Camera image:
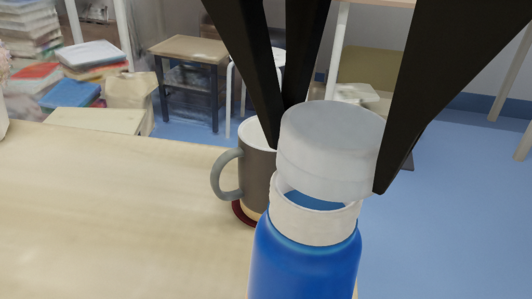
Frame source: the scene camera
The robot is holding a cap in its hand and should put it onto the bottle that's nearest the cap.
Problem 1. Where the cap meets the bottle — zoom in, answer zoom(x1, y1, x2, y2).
zoom(220, 80, 410, 270)
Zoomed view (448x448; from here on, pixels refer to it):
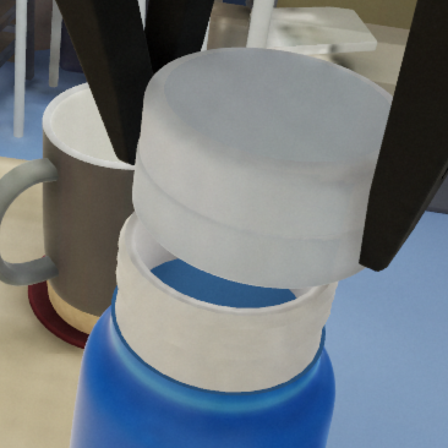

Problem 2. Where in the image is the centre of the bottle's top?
[229, 242]

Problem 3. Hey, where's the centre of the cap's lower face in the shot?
[256, 207]

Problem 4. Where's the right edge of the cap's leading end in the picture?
[384, 233]

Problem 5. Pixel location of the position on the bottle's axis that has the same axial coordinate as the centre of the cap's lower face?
[231, 229]

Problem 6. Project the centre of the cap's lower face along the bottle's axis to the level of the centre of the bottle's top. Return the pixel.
[253, 221]

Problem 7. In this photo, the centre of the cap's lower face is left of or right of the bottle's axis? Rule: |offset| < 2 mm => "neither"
Right

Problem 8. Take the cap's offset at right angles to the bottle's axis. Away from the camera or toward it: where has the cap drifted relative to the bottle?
Away from it

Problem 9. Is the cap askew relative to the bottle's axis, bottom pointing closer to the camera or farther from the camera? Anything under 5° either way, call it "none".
none

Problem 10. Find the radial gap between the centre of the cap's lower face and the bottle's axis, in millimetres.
8
